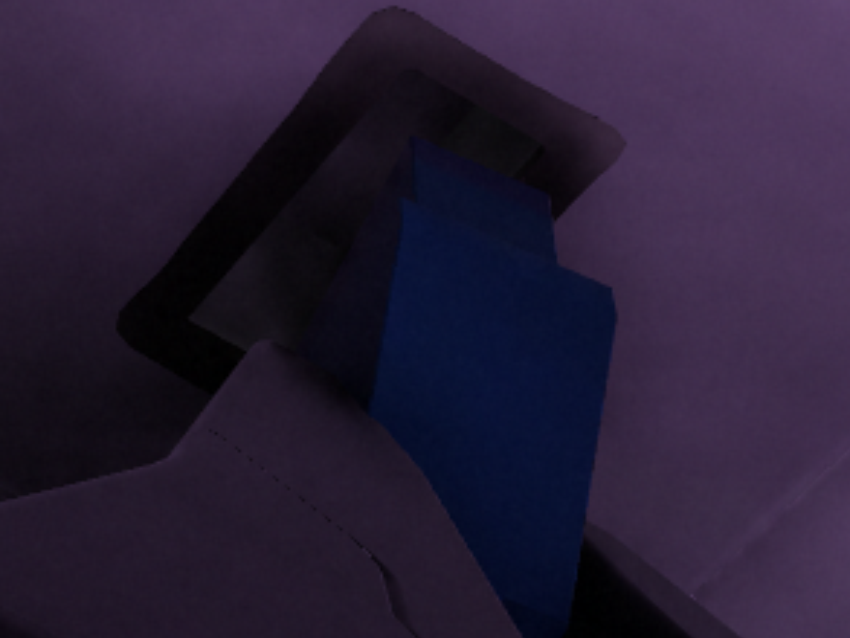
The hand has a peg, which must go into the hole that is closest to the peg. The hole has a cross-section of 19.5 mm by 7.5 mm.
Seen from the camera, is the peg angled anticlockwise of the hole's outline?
Yes
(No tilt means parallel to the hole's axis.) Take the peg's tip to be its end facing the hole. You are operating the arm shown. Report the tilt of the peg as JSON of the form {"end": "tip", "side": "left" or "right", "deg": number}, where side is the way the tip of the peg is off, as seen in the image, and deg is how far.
{"end": "tip", "side": "left", "deg": 6}
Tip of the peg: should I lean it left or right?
Right.
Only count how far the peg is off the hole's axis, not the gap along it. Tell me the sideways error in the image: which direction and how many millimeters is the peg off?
Right, 2.0 mm
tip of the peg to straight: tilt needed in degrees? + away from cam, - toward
-14°
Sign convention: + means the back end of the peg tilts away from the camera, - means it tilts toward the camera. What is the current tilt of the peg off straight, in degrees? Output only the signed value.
-14
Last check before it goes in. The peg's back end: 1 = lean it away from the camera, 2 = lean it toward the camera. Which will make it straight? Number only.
1
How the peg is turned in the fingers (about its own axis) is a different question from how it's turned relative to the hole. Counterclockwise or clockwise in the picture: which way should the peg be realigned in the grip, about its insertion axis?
clockwise
